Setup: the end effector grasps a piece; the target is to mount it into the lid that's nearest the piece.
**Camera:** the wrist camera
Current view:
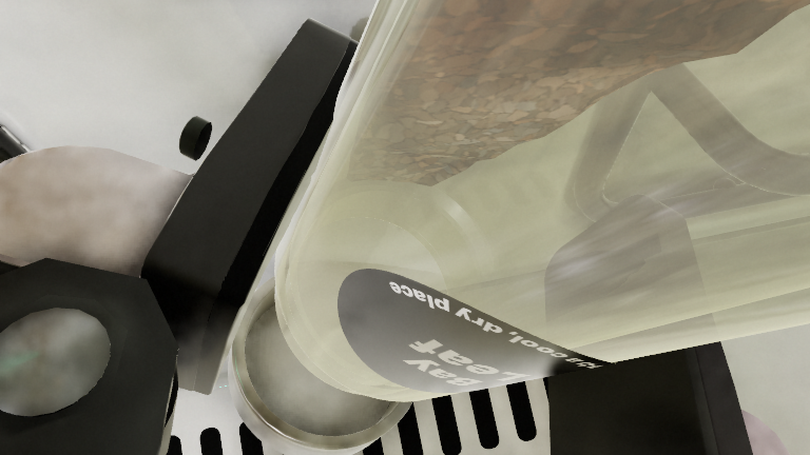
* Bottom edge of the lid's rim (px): (326, 436)

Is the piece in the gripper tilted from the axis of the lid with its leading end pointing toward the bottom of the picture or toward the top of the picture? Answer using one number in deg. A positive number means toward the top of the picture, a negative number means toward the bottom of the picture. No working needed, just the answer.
11

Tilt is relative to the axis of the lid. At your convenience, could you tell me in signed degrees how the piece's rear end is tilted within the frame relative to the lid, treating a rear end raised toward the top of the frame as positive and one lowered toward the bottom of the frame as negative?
-11°

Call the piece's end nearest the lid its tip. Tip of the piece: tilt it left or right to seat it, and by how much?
Right by 2°

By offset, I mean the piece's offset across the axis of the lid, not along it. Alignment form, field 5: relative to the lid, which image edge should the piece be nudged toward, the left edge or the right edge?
Left edge

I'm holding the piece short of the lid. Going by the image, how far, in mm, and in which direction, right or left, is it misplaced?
2.8 mm, right
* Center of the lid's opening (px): (334, 344)

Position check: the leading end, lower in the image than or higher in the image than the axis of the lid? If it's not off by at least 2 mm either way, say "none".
Higher

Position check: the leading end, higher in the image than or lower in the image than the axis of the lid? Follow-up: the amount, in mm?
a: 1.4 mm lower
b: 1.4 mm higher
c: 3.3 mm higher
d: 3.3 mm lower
c
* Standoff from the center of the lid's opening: 18.5 mm
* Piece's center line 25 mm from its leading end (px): (421, 253)
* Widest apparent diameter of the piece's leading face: 190 px
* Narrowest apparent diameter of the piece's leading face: 175 px
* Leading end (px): (371, 296)
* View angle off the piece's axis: 24°
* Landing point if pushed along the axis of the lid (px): (347, 332)
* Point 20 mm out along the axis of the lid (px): (359, 305)
